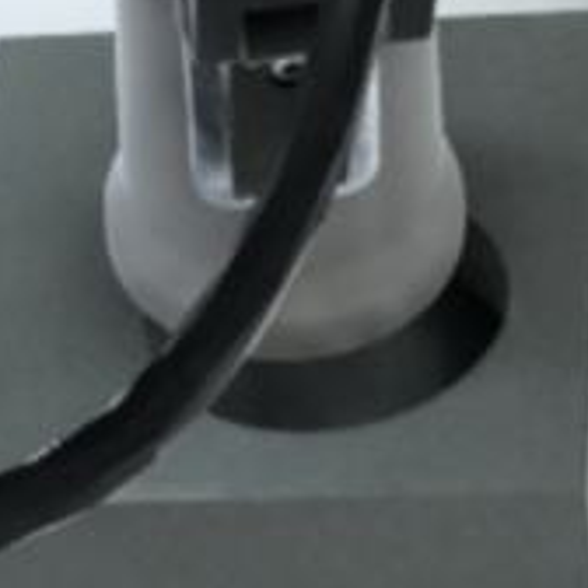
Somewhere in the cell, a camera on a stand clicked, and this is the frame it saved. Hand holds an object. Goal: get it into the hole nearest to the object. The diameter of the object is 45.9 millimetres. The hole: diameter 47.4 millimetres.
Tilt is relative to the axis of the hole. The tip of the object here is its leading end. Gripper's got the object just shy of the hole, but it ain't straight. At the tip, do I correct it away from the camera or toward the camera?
Toward
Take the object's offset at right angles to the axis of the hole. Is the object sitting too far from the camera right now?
Yes
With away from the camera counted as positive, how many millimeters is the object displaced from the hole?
8.6 mm
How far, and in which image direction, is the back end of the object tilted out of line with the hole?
5.1° to the right
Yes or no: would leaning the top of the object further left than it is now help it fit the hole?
yes
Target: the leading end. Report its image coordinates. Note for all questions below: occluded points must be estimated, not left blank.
(285, 233)
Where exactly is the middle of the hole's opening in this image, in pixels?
(325, 302)
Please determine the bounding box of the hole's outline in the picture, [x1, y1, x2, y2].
[143, 182, 508, 432]
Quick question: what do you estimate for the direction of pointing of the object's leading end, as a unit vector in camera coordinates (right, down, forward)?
[0.04, 0.64, 0.76]
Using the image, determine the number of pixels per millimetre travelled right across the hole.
7.8
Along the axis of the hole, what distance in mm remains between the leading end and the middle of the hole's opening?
5.3 mm
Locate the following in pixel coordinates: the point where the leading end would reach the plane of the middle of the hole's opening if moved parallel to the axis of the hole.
(291, 263)
